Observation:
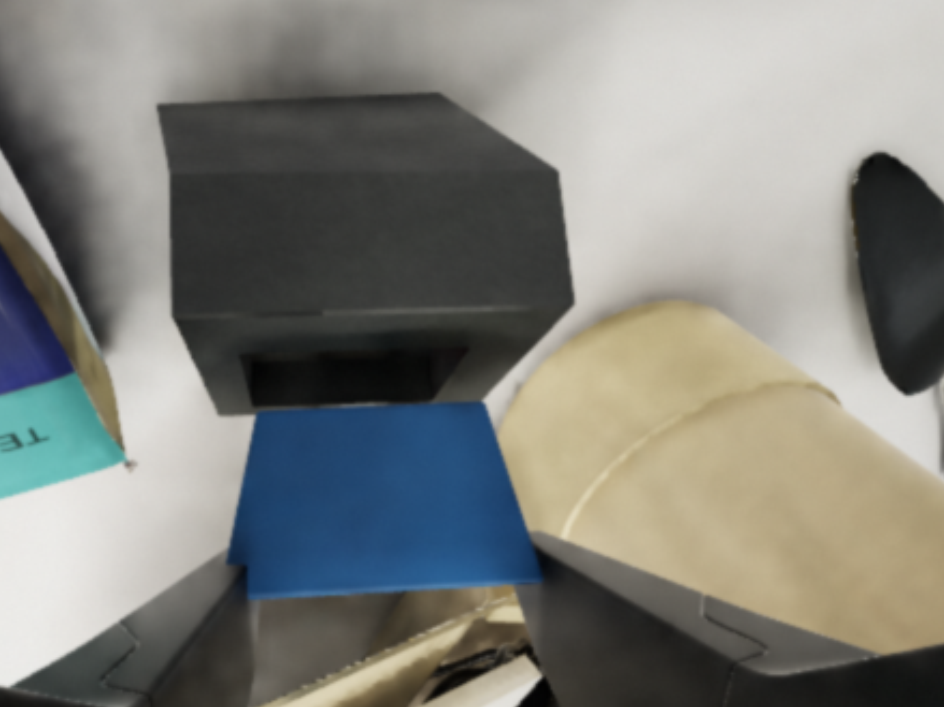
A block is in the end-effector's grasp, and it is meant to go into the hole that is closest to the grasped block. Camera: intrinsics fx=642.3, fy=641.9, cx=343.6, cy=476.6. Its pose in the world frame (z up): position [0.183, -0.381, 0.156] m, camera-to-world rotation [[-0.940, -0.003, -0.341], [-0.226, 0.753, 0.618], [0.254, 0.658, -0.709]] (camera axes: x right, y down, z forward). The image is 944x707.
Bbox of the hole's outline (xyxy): [238, 346, 470, 407]

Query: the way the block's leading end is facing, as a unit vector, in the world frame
[0.01, -0.65, -0.76]
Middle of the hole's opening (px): (349, 380)

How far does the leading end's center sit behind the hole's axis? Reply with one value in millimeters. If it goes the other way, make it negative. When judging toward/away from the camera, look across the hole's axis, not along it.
-15

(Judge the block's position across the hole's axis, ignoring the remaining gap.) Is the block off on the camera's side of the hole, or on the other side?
the camera's side

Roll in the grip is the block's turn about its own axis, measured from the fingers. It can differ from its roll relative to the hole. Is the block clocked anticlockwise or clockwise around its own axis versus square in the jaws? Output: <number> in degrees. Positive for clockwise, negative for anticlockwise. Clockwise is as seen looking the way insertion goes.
0

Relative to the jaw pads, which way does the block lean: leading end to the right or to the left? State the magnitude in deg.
Left, 1°
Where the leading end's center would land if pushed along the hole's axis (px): (359, 354)
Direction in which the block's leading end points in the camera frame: [-0.05, -0.99, 0.14]

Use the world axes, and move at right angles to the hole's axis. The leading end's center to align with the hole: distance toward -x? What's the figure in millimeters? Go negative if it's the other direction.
+3
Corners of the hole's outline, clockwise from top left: (238, 353), (470, 346), (432, 400), (252, 407)

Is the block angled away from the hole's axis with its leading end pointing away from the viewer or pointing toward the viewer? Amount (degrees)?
Toward, 2°

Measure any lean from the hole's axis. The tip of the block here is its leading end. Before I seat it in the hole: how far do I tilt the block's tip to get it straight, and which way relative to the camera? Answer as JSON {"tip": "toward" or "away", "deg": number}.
{"tip": "away", "deg": 2}
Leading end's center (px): (364, 427)
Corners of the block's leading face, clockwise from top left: (253, 409), (487, 399), (446, 441), (270, 449)

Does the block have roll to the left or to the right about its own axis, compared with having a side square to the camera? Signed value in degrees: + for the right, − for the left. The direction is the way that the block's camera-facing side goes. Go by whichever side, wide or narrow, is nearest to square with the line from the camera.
+5

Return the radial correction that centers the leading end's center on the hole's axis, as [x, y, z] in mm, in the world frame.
[-3.2, 11.3, -9.0]

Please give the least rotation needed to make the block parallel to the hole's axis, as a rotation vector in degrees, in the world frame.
[2, 0, 0]
